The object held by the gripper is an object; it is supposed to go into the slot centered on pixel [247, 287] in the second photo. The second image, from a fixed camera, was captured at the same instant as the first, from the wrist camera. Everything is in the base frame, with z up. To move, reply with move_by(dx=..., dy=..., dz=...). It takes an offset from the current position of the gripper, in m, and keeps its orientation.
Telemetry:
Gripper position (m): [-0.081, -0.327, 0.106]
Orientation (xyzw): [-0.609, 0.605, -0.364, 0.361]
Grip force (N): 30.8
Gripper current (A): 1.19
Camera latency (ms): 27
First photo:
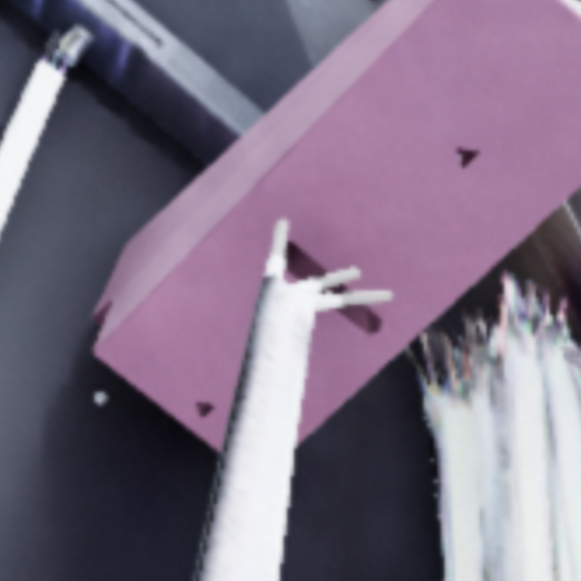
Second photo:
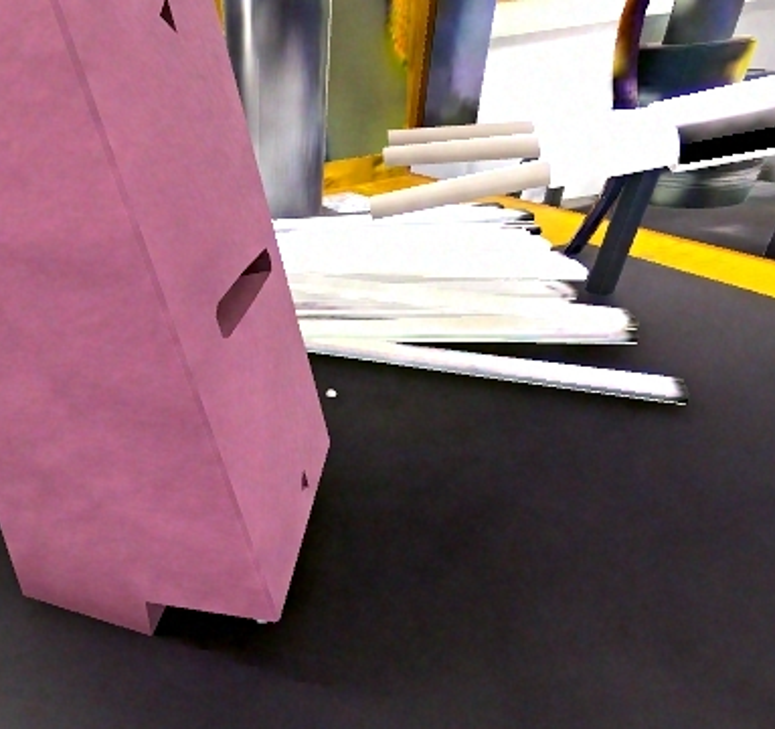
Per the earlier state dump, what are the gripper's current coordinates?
[-0.081, -0.327, 0.106]

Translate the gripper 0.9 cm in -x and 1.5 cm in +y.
move_by(dx=-0.009, dy=0.015, dz=0.000)
